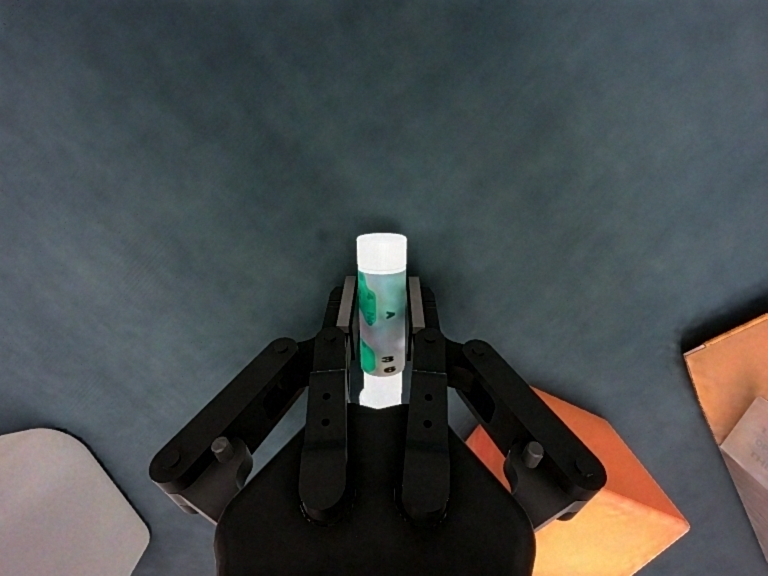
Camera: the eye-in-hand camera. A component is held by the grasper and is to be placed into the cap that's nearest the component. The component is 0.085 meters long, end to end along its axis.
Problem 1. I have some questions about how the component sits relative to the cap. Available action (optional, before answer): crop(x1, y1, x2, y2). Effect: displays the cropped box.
crop(270, 260, 480, 470)
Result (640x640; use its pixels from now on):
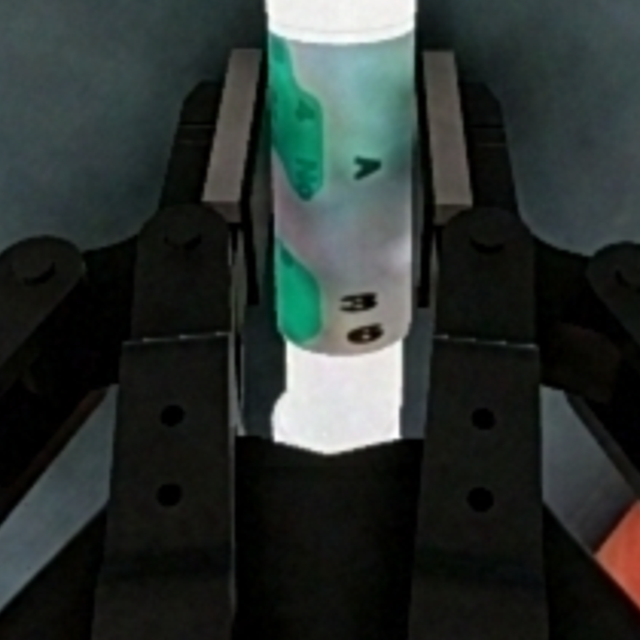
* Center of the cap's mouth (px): (335, 413)
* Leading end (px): (344, 401)
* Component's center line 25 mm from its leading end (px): (343, 277)
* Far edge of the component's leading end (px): (342, 369)
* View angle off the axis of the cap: 51 deg
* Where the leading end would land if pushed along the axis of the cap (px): (345, 430)
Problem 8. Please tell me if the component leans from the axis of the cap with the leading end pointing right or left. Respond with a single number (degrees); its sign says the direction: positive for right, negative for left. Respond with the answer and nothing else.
-2
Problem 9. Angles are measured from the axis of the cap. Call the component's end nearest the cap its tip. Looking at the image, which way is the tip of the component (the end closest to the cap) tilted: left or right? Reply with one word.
left
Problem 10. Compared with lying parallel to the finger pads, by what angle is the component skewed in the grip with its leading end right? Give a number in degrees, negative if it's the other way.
0
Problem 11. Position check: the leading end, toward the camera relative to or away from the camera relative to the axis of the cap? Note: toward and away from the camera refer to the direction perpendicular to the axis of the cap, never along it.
Toward
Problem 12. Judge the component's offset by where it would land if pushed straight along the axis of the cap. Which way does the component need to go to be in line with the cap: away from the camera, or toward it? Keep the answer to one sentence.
It needs to go away from the camera.
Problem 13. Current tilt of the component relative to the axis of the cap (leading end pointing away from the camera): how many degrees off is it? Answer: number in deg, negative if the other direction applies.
-4
